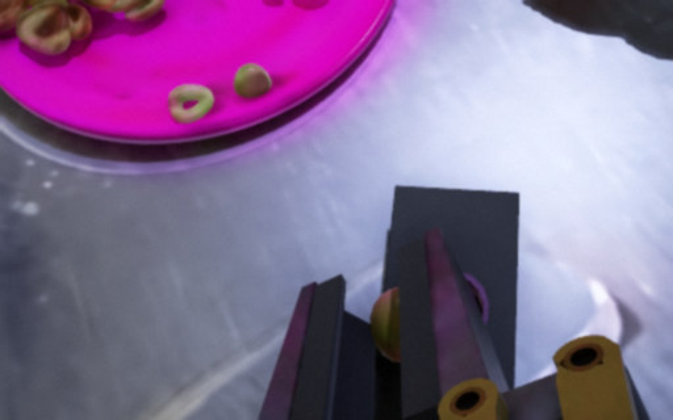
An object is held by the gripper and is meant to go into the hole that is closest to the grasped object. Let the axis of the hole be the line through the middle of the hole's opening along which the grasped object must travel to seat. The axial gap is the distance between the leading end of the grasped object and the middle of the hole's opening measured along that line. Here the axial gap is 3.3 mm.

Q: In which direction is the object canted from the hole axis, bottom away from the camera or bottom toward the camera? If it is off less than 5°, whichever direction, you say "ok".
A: ok
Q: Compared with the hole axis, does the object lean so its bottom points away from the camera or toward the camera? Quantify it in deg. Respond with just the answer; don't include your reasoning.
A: 2.0° away
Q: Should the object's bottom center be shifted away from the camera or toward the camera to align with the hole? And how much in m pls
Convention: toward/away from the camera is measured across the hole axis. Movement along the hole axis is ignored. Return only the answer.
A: 0.004 m away
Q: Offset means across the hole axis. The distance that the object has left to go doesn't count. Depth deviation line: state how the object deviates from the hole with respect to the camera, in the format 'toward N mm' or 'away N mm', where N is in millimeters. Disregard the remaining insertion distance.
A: toward 4 mm
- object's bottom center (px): [403, 325]
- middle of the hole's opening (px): [450, 314]
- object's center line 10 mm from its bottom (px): [398, 316]
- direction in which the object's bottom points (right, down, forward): [0.21, 0.39, 0.90]
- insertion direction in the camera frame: [0.13, 0.42, 0.90]
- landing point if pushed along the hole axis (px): [404, 328]
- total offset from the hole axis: 0.013 m
